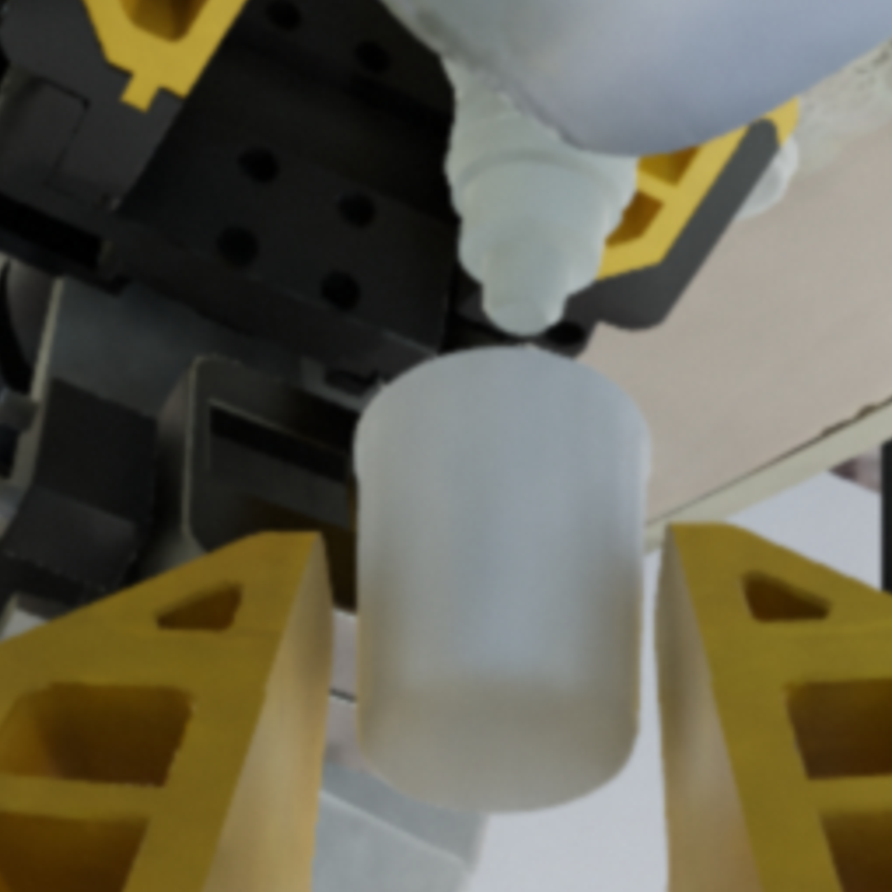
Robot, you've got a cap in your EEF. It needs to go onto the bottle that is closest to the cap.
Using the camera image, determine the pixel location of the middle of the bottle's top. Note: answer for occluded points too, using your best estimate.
(520, 319)
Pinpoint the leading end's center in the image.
(502, 449)
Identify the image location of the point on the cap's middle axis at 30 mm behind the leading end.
(496, 751)
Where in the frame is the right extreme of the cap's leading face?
(649, 457)
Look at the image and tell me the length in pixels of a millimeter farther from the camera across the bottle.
6.0
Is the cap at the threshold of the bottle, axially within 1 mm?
no
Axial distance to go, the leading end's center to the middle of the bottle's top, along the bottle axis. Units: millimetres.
12.7 mm
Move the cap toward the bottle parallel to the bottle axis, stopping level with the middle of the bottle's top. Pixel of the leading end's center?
(519, 323)
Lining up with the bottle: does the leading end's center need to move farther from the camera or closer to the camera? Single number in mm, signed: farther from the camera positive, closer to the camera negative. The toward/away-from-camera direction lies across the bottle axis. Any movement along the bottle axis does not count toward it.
-0.5
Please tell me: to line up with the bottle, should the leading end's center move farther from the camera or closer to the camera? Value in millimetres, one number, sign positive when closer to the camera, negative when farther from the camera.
0.5
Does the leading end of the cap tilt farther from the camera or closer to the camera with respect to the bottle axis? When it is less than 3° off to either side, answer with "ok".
farther
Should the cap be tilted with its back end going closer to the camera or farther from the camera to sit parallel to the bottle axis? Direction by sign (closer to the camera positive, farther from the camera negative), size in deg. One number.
-16
